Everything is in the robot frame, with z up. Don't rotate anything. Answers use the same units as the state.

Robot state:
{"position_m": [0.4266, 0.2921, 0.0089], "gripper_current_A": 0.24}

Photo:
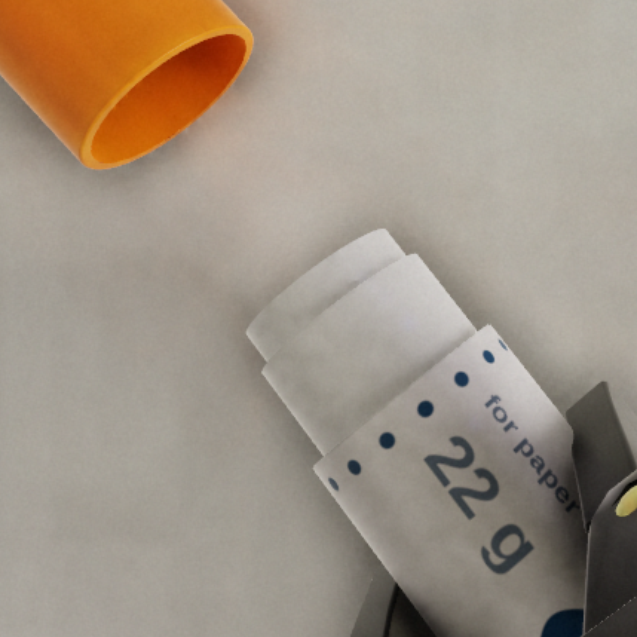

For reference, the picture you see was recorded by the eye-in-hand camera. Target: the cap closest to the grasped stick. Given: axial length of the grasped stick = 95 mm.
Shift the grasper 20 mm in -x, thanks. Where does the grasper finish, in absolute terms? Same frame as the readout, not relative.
[0.4066, 0.2921, 0.0089]
